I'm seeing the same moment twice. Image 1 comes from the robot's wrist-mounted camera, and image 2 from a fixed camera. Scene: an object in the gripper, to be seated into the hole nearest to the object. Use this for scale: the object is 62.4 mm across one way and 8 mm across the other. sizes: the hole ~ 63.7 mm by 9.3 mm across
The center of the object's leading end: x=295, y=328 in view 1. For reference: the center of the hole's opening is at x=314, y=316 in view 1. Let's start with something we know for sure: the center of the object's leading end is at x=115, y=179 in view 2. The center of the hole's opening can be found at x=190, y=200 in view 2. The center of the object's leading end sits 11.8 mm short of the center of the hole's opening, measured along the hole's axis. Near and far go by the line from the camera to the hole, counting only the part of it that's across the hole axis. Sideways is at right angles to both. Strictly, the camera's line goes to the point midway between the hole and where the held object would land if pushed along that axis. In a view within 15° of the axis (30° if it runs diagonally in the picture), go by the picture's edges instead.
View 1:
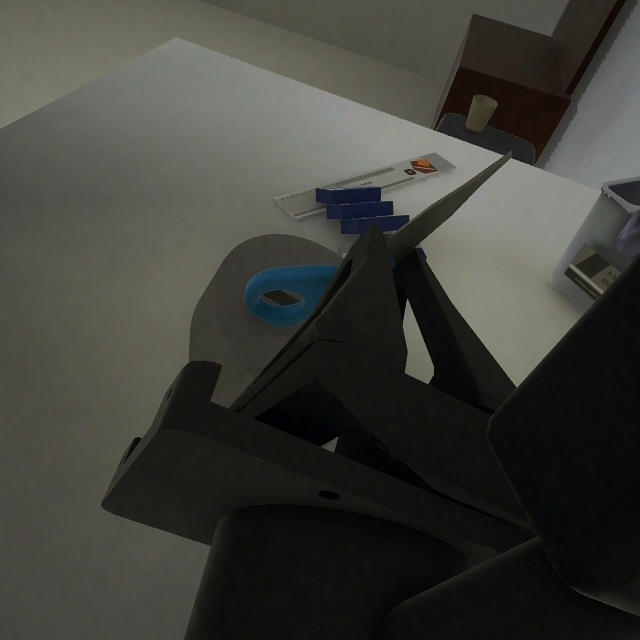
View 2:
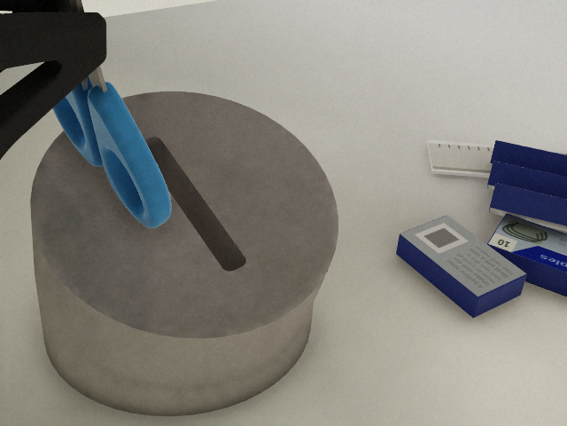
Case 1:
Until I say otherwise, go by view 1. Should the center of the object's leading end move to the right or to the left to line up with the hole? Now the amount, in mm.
right, 2.7 mm
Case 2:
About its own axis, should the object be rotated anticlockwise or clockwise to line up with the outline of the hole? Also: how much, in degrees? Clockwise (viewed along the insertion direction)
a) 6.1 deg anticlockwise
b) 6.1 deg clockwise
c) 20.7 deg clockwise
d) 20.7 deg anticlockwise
b
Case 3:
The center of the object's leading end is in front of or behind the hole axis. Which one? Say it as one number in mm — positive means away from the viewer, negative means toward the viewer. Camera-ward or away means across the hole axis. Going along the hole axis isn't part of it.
-26.5
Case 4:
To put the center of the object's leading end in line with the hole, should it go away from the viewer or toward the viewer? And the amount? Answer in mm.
away, 26.5 mm
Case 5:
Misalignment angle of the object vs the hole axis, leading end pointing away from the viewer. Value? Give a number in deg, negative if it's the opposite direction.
+11.1
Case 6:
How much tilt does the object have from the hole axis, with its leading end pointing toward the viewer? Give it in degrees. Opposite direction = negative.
-11.1
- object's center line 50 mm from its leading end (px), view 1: x=348, y=285
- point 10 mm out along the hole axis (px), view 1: x=324, y=305
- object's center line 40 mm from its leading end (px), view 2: x=95, y=105
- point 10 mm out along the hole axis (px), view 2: x=193, y=183
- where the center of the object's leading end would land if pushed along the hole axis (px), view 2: x=113, y=200
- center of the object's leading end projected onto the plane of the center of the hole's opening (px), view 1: x=284, y=340
